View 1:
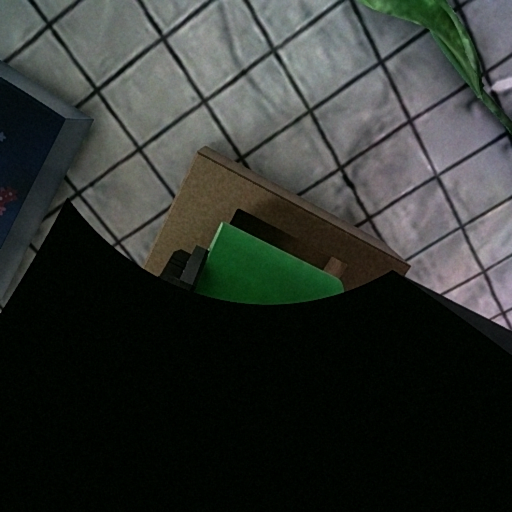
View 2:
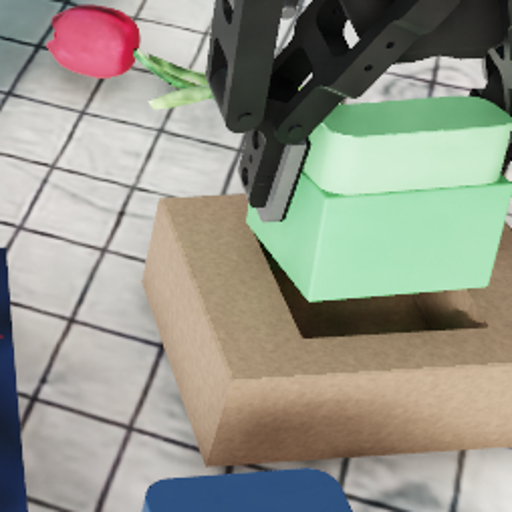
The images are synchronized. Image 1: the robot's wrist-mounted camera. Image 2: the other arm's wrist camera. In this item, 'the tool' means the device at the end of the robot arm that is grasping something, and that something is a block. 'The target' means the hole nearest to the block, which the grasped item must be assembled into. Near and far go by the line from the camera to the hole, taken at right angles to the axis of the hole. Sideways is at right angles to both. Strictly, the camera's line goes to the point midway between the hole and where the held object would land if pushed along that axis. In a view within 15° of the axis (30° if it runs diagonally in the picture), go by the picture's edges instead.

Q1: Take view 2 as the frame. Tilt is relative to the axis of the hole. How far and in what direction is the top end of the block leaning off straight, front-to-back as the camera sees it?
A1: 11° away from the camera

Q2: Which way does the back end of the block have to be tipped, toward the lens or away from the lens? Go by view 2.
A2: Toward the lens

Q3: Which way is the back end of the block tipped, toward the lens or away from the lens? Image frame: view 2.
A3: Away from the lens

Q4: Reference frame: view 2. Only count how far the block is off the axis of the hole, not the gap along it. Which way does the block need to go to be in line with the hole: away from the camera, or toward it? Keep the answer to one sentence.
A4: It needs to go away from the camera.

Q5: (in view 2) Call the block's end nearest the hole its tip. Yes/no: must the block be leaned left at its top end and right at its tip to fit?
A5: no

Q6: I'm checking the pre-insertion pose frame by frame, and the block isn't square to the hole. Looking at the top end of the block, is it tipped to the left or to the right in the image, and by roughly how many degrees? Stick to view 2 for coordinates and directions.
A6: To the left, about 8°

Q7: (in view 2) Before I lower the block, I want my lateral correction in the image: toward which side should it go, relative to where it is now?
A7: The right.

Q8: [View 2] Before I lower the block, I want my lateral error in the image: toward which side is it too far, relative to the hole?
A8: The left.
